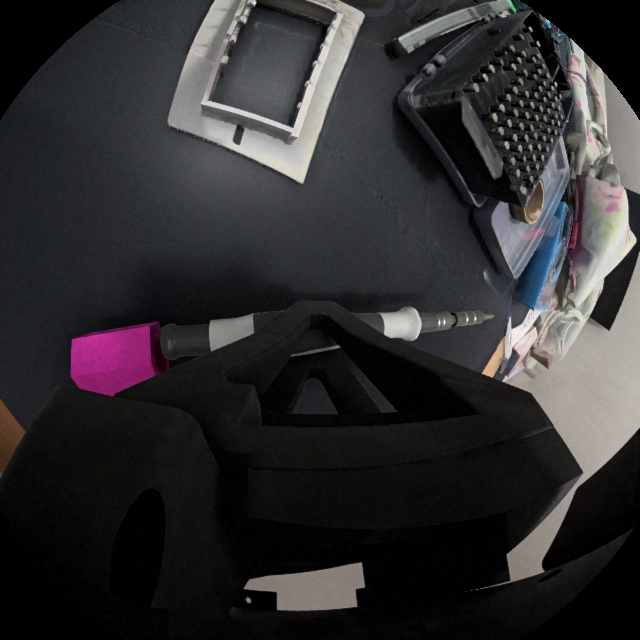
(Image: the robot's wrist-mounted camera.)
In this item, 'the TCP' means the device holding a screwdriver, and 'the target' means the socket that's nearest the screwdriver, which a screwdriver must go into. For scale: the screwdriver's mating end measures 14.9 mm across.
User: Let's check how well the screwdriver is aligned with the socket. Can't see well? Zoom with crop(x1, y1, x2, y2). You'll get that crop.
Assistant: crop(80, 270, 230, 420)
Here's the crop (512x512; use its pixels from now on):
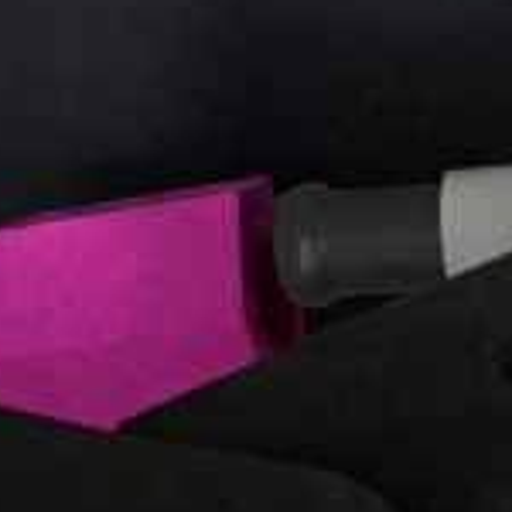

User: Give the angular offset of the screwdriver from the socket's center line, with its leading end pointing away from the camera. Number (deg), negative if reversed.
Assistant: 5

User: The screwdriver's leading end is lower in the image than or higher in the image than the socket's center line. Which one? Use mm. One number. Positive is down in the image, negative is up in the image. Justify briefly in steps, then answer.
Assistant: Leading end at (291, 245), socket at (274, 290)
Gap along the axis ≈ 4.9 mm
Pushed straight in, it lands at (250, 252)
Its miss has a component of 41.6 px up in the image
Scale that way ≈ 8.93 px/mm
Offset = 41.6 / 8.93 = 4.7 mm
So: -4.7

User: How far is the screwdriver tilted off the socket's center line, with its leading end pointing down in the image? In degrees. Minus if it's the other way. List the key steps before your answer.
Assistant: Leading end at (291, 245)
20 mm back along its center line: (465, 234)
If it were straight, that would be at (465, 219)
The difference has a component of 15.4 px down in the image
At about 9.34 px/mm, that's 15.4 / 9.34 = 1.6 mm
Its rear end leans asin(1.6 / 20) = 5° that way, so its leading end points up in the image
So: -5

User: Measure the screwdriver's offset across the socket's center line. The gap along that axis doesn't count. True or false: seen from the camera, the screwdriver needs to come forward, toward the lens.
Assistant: False

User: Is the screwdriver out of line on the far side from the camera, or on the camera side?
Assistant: On the camera side, 7.5 mm.

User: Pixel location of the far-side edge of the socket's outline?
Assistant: (291, 286)

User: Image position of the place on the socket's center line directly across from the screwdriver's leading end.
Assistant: (313, 284)
